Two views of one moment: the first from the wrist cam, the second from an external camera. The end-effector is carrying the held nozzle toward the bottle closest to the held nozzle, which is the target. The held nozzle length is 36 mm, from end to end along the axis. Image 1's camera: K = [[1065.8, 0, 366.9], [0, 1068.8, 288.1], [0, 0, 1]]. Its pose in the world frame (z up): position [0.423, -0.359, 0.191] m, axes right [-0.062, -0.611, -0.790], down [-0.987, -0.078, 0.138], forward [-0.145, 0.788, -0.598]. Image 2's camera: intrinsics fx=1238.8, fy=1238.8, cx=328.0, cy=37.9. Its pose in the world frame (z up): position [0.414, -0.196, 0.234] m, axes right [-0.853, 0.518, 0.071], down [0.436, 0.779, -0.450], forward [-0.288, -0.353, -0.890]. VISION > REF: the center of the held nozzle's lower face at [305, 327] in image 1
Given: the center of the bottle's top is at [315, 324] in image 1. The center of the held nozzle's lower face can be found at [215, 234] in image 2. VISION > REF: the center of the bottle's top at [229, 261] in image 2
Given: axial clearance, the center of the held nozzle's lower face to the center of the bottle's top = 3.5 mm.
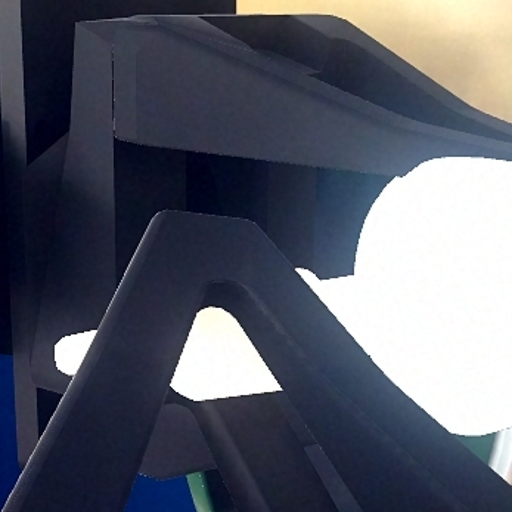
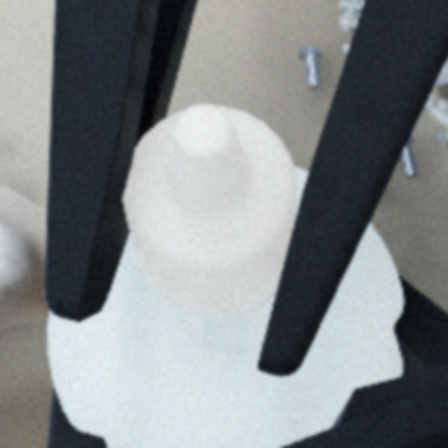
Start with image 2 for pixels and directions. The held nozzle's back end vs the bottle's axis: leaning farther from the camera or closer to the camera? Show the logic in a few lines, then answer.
If it were straight, the held nozzle would be seen about 18° from end-on
It's seen about 12° from end-on
Its back end leans 18 - 12 = 6° closer to the camera, so its leading end points farther from the camera
Answer: Closer
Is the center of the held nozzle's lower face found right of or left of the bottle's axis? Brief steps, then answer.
Leading end at [215, 234], bottle at [229, 261]
Gap along the axis ≈ 3.5 mm
Pushed straight on, it lands at [215, 244]
Its miss has a component of 13.3 px left
Scale that way ≈ 9.24 px/mm
Offset = 13.3 / 9.24 = 1.4 mm
Answer: Left
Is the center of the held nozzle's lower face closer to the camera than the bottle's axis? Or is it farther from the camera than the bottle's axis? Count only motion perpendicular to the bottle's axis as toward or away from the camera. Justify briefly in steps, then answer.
Image 2: leading end at [215, 234], bottle at [229, 261]
Image 1: leading end at [305, 327], bottle at [315, 324]
Let g be the gap along the axis, d the offset away from image 2's camera, and s the offset to the right in image 2
s ≈ -1.4 mm
In image 2 it looks 2.9 mm out along the axis: 0.29 g + 0.96 d + 0.02 s = 2.9
In image 1 it looks 1.6 mm out along the axis: 0.83 g - 0.42 d + 0.36 s = 1.6
Solving: g = 3.5 mm, d = 2.0 mm
Answer: Farther
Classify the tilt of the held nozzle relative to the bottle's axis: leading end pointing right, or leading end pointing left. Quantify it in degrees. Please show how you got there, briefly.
Leading end at [215, 234]
30 mm back along its center line: [213, 158]
If it were straight, that would be at [212, 125]
The difference has a component of 1.0 px right
At about 11.9 px/mm, that's 1.0 / 11.9 = 0.1 mm
Its back end leans asin(0.1 / 30) = 0° that way
Answer: 0 deg
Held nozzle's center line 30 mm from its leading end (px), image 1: [103, 351]
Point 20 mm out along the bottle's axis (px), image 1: [196, 347]
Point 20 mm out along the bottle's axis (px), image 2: [229, 199]
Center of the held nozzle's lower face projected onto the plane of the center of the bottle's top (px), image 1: [325, 323]
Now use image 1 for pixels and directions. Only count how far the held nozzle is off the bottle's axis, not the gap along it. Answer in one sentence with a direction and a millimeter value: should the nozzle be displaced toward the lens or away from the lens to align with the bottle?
It should be displaced 2.4 mm away from the lens.
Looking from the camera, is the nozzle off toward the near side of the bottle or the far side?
Near side
